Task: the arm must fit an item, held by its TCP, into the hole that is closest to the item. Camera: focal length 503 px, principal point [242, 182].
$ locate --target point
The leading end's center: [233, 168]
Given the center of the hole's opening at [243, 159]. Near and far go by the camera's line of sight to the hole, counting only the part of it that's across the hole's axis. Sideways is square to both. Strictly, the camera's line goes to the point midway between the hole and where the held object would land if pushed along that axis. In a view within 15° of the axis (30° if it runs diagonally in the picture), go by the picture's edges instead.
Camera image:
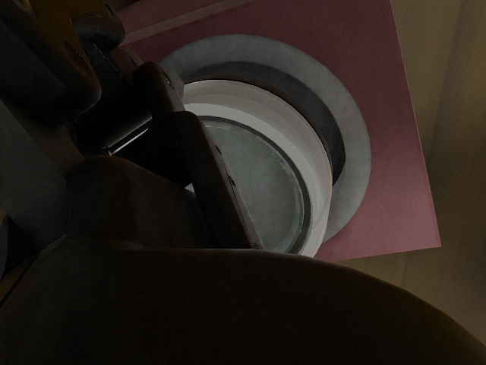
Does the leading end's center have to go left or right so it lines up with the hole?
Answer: right
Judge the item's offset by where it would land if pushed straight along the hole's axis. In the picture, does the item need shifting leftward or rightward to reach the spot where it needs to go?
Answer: It needs shifting rightward.
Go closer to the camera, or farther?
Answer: Closer.
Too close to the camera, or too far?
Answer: Too far.
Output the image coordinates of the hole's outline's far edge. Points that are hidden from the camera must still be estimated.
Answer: [208, 230]
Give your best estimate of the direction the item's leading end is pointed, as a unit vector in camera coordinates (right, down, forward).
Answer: [0.23, -0.48, 0.84]
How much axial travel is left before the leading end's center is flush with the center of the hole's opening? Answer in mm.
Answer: 3.0 mm
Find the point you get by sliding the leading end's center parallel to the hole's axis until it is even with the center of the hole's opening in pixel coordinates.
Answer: [235, 164]
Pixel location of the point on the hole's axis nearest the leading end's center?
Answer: [241, 163]
